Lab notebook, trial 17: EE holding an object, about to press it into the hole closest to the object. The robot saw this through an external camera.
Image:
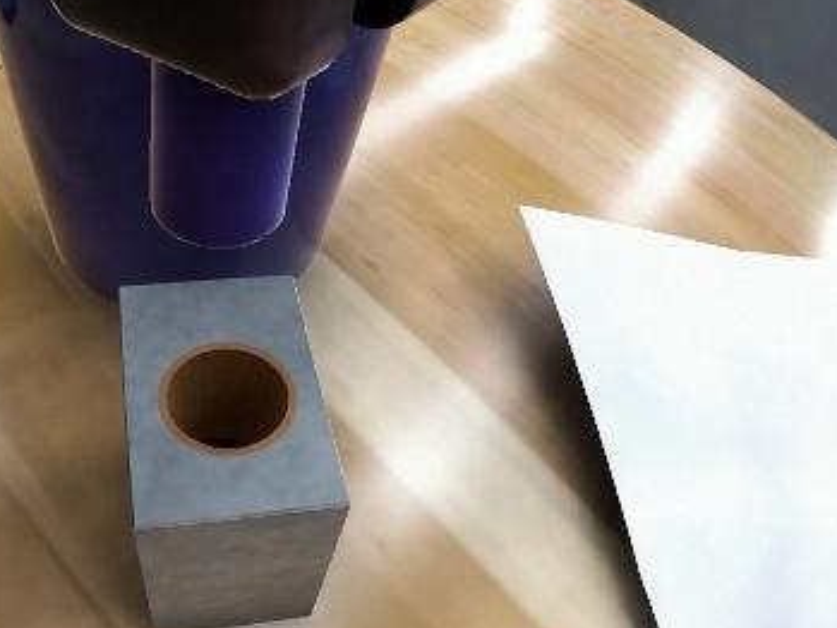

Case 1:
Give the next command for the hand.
Move the object 1.9 mm right. Then guide it straight in.
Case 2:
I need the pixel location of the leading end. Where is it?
(217, 206)
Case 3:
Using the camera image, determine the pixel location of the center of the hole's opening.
(227, 396)
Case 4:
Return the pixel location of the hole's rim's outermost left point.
(166, 394)
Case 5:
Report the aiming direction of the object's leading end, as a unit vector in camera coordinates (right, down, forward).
[-0.15, 0.60, 0.78]
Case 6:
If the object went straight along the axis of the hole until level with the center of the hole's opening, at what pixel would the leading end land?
(211, 391)
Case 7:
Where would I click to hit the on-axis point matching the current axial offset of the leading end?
(238, 212)
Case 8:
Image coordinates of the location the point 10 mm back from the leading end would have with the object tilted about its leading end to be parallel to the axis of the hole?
(222, 115)
